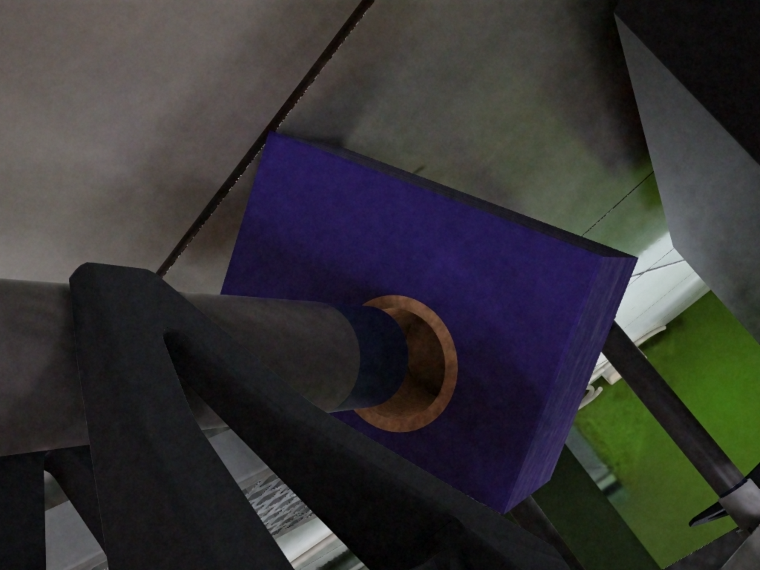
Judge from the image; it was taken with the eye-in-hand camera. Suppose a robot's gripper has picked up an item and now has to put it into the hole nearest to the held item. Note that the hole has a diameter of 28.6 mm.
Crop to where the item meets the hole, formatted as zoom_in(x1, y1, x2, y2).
zoom_in(220, 190, 530, 500)
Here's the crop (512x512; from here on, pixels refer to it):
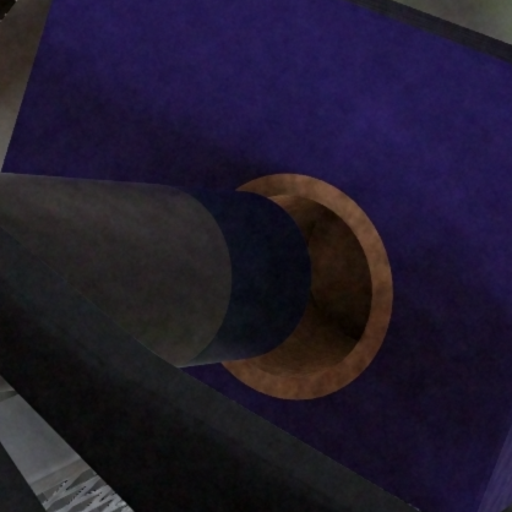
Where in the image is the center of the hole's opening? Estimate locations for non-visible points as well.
(288, 286)
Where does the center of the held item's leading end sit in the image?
(238, 274)
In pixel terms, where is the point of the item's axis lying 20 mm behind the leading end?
(161, 276)
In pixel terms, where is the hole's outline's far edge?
(211, 302)
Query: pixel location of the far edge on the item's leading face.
(169, 289)
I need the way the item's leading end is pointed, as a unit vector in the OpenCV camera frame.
[0.49, 0.06, 0.87]
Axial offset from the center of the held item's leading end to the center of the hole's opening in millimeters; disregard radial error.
20 mm
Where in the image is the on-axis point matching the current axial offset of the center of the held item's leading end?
(225, 301)
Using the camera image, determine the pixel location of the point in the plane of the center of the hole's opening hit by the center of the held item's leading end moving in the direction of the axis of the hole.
(301, 262)
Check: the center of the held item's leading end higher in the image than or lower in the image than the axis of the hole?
Higher
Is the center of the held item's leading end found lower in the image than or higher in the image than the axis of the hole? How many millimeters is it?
3 mm higher
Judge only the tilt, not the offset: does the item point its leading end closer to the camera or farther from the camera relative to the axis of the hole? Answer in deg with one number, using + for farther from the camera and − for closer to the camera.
-0.4
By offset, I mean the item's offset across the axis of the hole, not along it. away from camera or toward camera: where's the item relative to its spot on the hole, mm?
toward camera, 3 mm
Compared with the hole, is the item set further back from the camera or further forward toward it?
Further forward
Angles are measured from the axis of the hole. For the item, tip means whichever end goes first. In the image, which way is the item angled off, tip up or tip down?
Tip down
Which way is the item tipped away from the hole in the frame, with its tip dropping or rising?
dropping
